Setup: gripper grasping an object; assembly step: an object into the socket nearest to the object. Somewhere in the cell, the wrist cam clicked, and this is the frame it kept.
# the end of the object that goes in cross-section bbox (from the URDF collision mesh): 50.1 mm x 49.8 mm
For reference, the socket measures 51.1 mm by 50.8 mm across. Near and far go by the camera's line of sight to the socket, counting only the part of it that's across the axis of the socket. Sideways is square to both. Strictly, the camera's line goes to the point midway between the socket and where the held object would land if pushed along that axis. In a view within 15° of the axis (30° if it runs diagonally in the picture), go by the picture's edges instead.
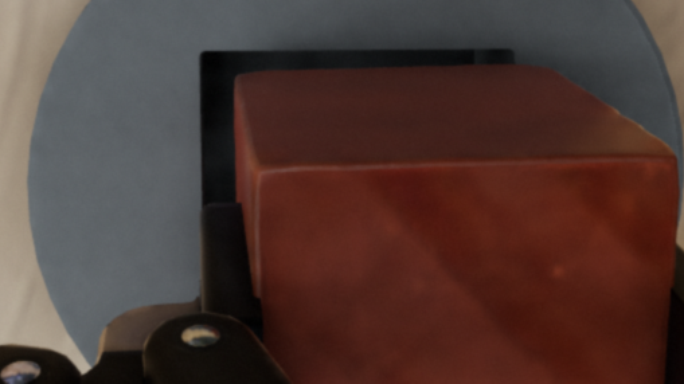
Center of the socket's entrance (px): x=354, y=199
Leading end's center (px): x=388, y=214
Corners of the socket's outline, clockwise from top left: x=199, y=51, x=515, y=47, x=499, y=338, x=203, y=341
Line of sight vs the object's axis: 22 degrees
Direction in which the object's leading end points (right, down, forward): [-0.01, -0.24, 0.97]
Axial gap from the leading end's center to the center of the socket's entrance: 4 mm
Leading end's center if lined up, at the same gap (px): x=357, y=208
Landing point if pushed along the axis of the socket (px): x=384, y=205
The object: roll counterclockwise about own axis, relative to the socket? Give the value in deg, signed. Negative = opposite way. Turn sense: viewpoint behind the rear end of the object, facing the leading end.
1
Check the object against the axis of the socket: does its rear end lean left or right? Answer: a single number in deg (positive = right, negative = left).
1
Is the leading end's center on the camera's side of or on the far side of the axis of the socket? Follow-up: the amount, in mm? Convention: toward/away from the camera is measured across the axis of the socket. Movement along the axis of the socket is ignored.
Far side, 3 mm
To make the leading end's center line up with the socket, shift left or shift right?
Left
